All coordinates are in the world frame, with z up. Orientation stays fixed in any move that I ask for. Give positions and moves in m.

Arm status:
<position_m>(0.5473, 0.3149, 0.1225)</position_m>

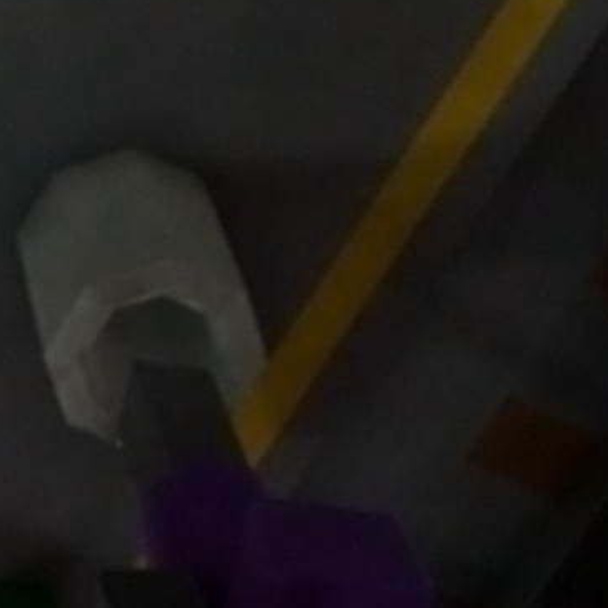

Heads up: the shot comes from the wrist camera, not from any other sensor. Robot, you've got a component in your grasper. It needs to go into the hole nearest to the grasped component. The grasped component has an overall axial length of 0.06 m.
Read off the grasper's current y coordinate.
0.3149
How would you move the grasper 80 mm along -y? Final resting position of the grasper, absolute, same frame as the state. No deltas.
(0.5473, 0.2349, 0.1225)
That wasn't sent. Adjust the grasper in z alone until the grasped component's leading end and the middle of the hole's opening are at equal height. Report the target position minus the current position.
(0.0000, 0.0000, -0.0108)
